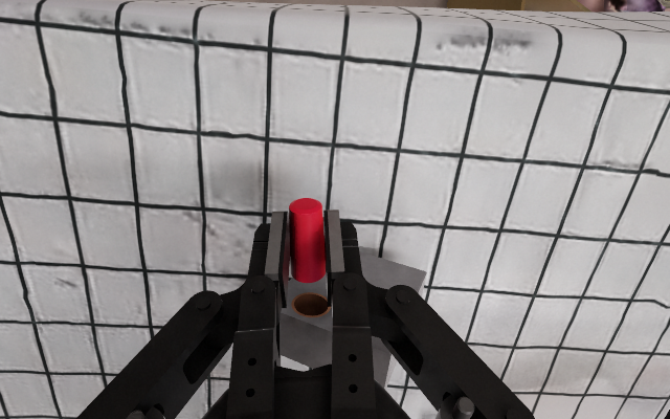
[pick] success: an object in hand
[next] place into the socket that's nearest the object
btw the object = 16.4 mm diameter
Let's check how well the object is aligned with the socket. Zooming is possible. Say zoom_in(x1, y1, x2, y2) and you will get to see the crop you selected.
zoom_in(200, 160, 440, 400)
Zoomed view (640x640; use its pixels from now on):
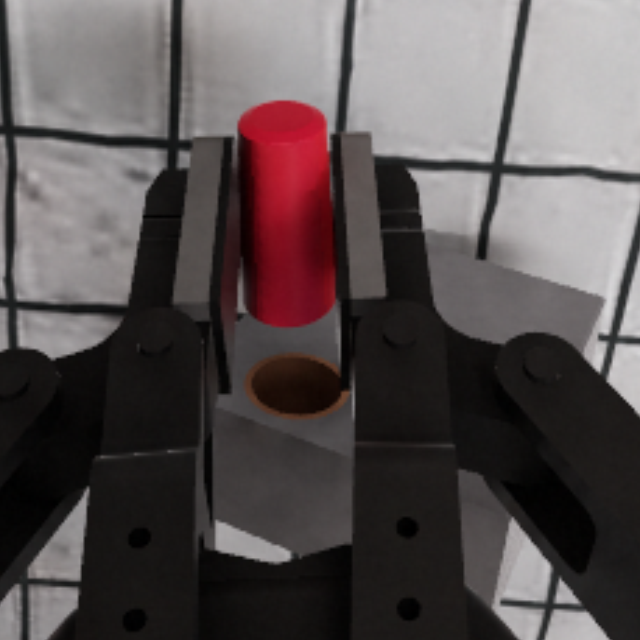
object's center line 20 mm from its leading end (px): (285, 204)
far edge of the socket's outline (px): (299, 357)
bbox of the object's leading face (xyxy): [242, 268, 336, 329]
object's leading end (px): (289, 298)
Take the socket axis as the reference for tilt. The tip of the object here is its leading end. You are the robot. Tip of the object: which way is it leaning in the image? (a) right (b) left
a
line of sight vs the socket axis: 52°
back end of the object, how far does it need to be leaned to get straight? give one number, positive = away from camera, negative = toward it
+6°
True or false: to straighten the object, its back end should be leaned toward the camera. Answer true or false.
false
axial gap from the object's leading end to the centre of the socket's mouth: 23.0 mm
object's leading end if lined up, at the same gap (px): (306, 281)
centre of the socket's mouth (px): (297, 385)
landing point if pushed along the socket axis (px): (281, 403)
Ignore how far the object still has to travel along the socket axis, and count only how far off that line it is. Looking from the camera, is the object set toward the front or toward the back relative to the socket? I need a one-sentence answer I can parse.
It is set toward the front.
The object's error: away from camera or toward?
Toward the camera.
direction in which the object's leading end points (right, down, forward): [0.00, 0.86, 0.52]
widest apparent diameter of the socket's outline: 91 px
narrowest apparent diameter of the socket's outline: 57 px
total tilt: 8°
